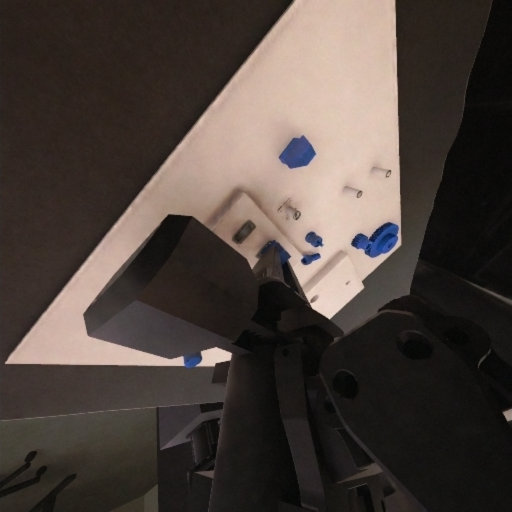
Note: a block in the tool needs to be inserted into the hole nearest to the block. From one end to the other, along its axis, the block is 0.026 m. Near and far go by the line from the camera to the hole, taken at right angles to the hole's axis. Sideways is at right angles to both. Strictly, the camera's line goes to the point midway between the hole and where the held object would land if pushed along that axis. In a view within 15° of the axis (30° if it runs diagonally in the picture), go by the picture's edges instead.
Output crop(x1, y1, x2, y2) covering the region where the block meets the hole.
crop(210, 200, 310, 300)
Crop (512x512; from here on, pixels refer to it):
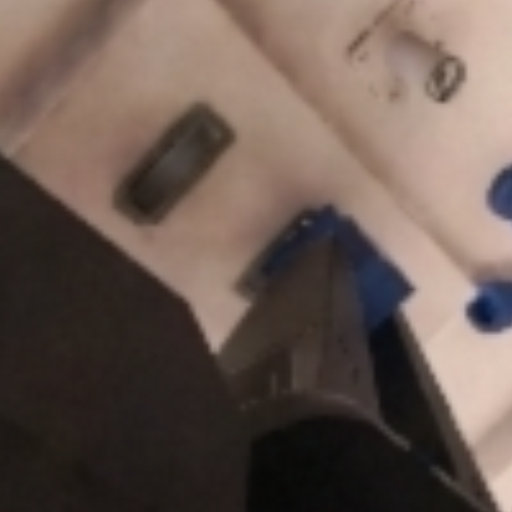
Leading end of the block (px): (310, 245)
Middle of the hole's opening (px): (288, 262)
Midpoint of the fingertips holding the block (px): (332, 270)
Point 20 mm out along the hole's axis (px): (339, 318)
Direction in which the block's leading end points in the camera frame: [-0.23, -0.49, 0.84]
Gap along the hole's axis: 2.3 mm
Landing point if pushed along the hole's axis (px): (304, 239)
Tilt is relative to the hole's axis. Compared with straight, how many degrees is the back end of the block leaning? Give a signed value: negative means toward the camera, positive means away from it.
-13°
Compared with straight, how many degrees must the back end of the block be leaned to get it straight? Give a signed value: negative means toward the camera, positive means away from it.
+13°
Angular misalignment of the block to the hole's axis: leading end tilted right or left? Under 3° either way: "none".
Right
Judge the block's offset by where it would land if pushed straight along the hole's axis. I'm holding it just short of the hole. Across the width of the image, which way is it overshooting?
To the right.
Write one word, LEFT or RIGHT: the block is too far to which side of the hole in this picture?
RIGHT
